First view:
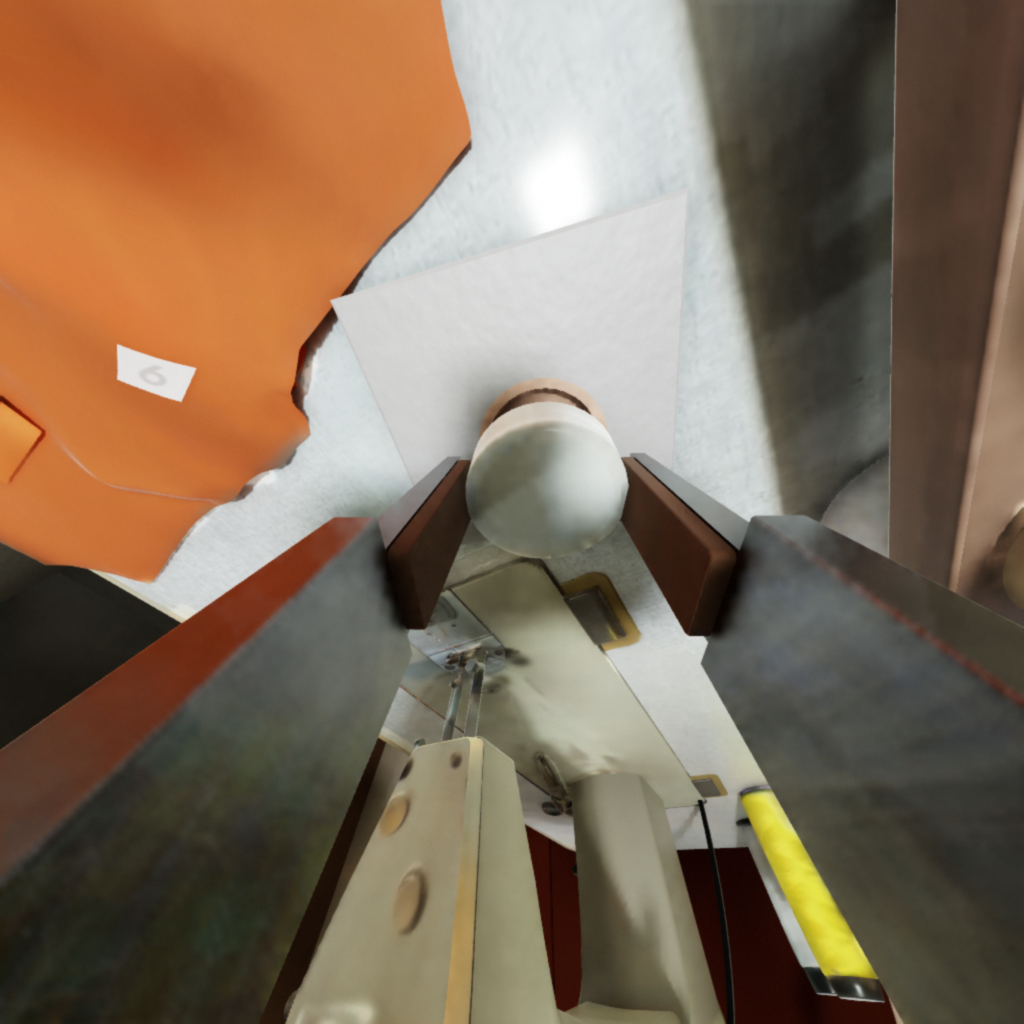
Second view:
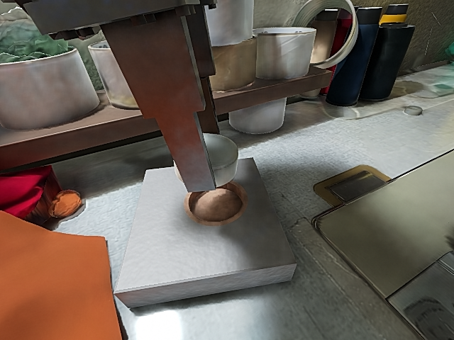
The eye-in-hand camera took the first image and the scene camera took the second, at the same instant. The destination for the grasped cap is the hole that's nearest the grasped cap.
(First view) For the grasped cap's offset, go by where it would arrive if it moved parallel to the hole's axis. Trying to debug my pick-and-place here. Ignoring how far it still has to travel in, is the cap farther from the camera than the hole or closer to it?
Closer

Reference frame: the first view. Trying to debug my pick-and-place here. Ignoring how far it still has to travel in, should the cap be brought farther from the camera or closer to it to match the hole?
Farther

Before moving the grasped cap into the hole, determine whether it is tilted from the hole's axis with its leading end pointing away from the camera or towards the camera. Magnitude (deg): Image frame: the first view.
6.0° towards

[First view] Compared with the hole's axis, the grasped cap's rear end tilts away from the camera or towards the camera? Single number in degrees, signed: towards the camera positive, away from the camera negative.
-6.0

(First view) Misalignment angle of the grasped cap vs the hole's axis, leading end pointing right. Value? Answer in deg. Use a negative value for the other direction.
0.0

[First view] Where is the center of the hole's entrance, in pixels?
[542, 446]

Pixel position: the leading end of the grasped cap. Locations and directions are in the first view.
[543, 471]

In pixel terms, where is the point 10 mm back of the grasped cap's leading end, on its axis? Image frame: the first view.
[544, 490]

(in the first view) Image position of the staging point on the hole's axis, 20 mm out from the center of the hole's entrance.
[544, 467]

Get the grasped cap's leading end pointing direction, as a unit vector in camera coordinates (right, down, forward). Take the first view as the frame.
[0.04, -0.62, 0.78]

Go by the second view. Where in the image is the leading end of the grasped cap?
[206, 168]

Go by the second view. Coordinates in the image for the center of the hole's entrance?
[215, 199]

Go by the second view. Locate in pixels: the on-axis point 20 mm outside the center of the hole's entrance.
[213, 180]

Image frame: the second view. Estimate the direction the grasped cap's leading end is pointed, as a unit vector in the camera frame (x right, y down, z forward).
[-0.06, 0.77, 0.63]

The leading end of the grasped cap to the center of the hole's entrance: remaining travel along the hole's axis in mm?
31.8 mm

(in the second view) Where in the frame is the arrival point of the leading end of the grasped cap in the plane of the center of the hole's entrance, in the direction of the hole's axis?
[210, 199]

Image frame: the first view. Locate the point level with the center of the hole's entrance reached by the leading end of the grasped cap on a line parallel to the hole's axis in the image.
[540, 436]

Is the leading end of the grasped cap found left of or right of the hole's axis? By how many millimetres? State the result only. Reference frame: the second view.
4.2 mm left

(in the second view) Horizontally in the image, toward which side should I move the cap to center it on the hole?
The right.
